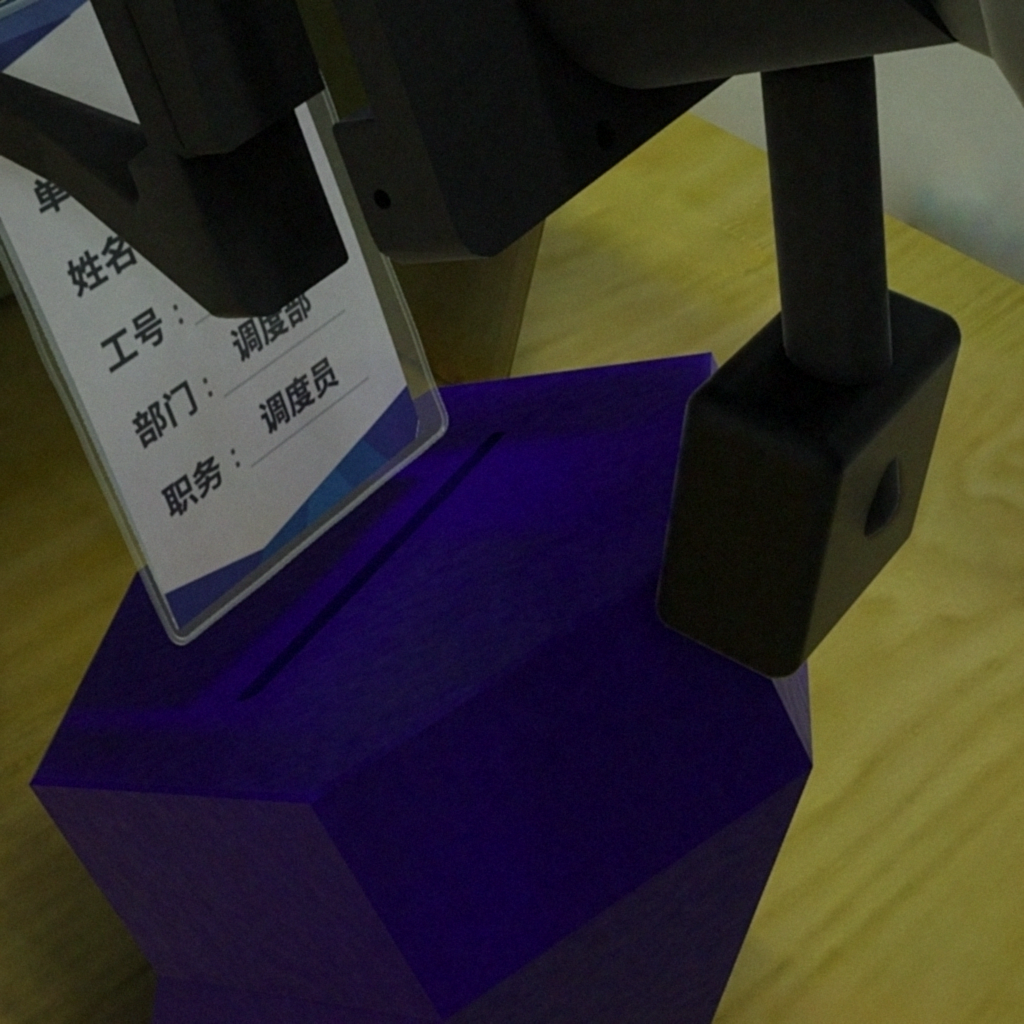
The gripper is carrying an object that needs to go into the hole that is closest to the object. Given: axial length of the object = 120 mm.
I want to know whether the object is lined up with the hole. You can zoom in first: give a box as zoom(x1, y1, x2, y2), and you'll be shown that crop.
zoom(90, 290, 720, 920)
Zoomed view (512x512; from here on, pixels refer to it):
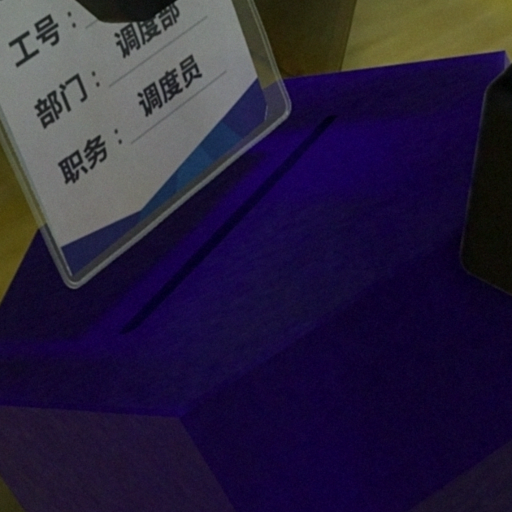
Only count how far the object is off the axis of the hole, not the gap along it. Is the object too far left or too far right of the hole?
left
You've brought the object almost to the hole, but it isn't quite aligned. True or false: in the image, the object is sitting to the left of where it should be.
True
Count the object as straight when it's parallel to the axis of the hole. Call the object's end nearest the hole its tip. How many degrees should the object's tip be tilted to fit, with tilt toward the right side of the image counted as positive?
7°
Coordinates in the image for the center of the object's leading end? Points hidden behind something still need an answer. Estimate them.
(189, 199)
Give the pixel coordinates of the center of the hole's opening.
(236, 217)
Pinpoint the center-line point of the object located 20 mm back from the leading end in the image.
(156, 116)
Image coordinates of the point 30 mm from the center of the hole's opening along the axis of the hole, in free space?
(171, 100)
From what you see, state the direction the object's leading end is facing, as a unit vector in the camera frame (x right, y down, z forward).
[0.31, 0.87, 0.39]
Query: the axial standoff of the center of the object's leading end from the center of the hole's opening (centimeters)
0.82
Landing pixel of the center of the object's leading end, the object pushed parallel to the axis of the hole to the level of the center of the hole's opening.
(207, 230)
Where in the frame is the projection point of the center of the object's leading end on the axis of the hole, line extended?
(219, 185)
